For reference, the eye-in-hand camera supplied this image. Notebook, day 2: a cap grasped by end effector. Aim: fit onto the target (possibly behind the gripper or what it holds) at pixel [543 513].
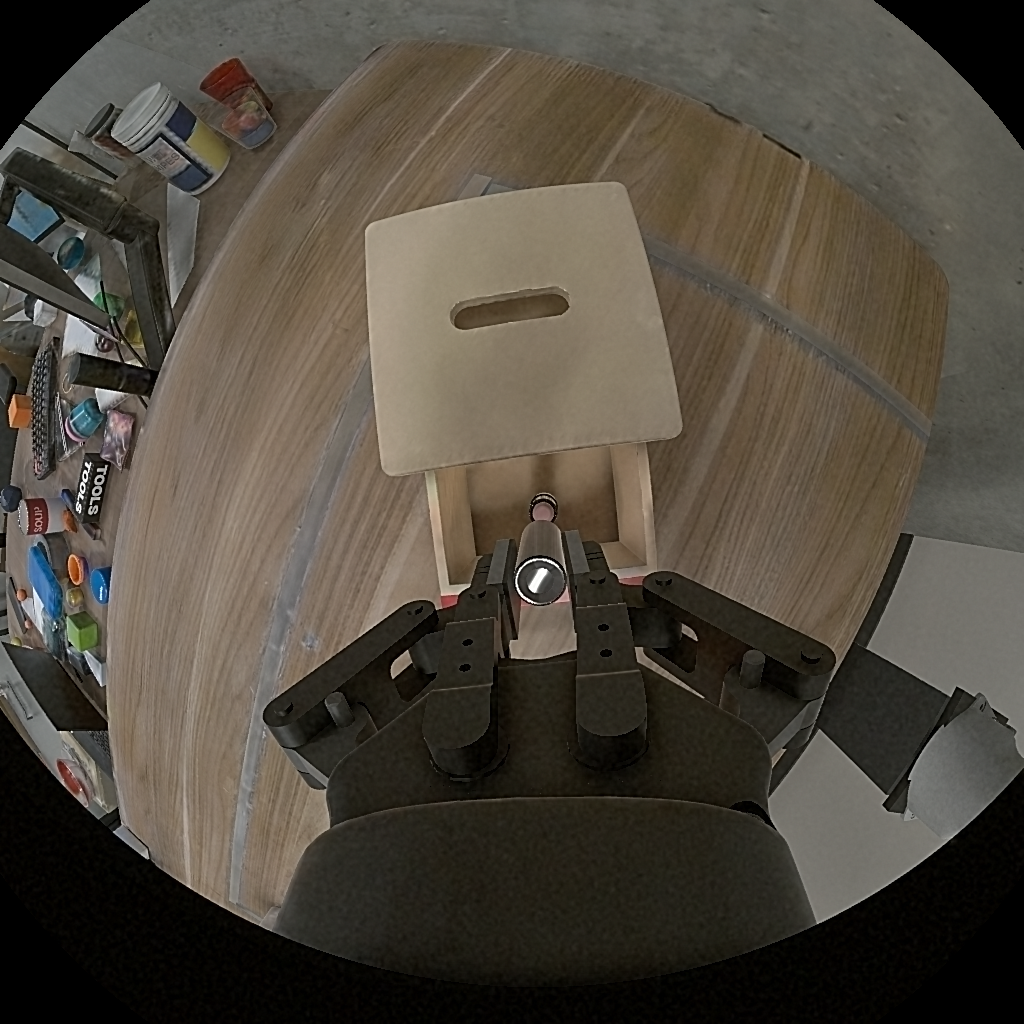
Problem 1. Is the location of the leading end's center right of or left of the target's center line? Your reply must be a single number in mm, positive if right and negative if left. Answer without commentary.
0
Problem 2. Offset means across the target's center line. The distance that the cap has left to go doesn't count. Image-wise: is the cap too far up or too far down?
Too far down
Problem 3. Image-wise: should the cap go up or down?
Up
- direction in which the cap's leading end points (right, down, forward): [0.07, -0.19, 0.98]
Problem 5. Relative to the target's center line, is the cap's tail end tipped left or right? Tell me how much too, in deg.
0.7° right
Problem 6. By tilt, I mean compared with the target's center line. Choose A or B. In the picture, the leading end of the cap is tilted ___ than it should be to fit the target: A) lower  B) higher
B
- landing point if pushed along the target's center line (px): (543, 531)
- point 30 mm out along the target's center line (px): (542, 518)
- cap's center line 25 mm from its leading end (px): (541, 555)
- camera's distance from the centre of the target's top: 23.2 cm
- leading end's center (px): (541, 539)
